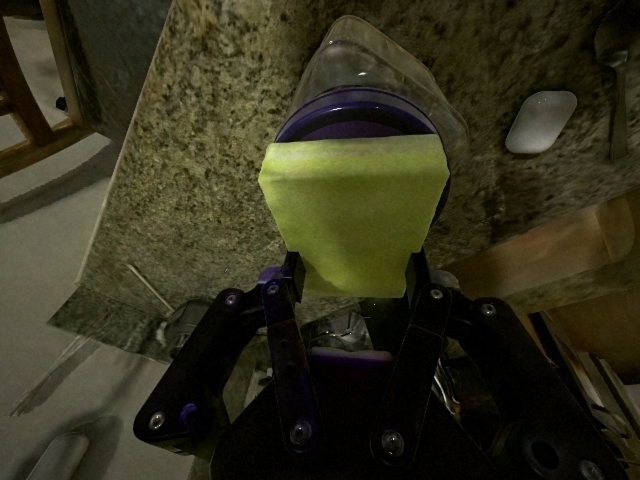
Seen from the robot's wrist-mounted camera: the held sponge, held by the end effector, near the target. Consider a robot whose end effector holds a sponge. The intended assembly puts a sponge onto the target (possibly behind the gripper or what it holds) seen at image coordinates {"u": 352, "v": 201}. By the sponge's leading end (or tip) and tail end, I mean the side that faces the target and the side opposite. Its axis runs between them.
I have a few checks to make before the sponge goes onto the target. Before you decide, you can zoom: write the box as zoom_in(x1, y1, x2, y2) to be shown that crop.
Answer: zoom_in(230, 10, 540, 320)
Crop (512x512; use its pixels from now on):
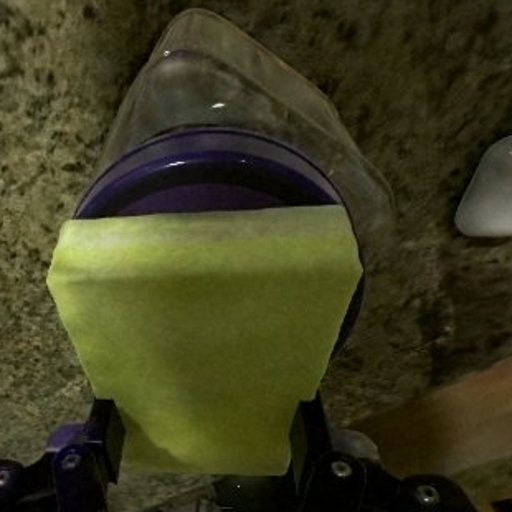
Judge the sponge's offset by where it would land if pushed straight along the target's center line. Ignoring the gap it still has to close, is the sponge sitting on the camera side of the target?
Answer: No
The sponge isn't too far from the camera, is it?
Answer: Yes, it is.
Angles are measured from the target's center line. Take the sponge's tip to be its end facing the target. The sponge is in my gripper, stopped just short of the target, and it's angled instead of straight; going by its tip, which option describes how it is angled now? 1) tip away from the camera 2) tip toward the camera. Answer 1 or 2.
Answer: 2
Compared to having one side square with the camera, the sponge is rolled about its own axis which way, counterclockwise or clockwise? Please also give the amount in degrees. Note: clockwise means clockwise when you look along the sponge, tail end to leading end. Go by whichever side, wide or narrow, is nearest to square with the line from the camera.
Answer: counterclockwise, 2°
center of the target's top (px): (202, 316)
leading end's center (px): (202, 355)
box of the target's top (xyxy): [56, 158, 364, 412]
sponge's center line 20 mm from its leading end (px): (201, 404)
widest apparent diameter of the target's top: 308 px
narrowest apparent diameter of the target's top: 253 px
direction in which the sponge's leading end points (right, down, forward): [0.08, -0.83, 0.55]
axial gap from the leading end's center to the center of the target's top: 20 mm
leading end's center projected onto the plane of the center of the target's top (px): (203, 319)
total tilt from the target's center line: 11°
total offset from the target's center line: 2 mm
